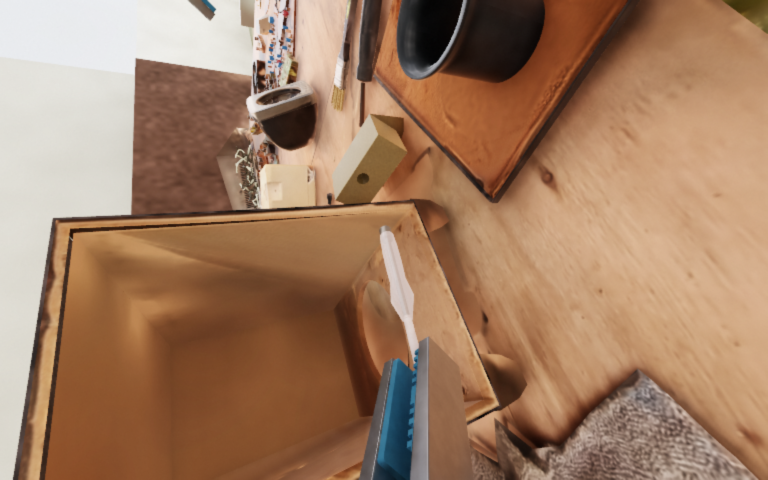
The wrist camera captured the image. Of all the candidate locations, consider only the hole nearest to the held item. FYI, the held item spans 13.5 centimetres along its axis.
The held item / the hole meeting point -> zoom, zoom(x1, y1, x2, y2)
zoom(310, 140, 450, 280)
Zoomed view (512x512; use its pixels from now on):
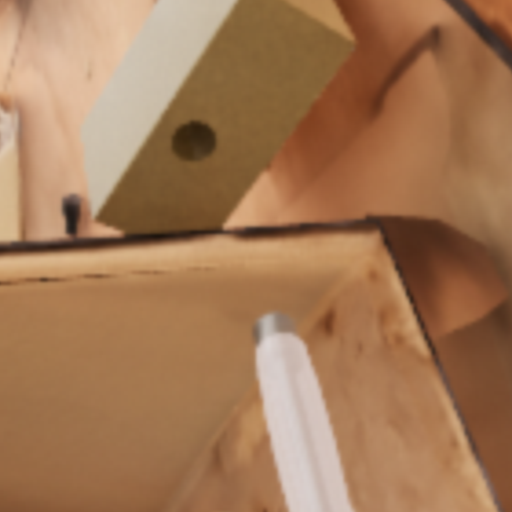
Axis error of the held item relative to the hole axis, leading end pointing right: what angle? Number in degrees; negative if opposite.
2
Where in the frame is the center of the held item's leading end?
(274, 328)
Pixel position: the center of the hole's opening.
(194, 141)
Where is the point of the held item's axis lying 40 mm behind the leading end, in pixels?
(311, 474)
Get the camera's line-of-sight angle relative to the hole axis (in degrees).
32°
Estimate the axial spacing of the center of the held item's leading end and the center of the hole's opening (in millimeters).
74.0 mm
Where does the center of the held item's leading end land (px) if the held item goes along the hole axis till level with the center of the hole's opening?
(216, 136)
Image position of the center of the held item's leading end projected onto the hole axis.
(245, 335)
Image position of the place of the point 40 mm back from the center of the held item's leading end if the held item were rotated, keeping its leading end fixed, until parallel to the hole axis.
(318, 477)
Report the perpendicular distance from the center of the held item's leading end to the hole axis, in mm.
5.8 mm
